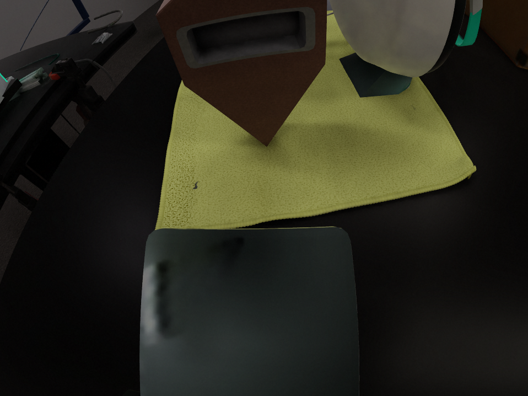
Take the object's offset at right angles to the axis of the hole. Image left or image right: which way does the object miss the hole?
Image left
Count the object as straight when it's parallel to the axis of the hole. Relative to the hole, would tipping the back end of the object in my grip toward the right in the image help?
Yes
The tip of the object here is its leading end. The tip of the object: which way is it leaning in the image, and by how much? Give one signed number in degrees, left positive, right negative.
-4°
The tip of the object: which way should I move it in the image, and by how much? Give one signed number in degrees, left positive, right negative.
4°
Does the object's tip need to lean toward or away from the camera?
It needs to lean away from the camera.
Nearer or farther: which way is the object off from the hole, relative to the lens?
Farther
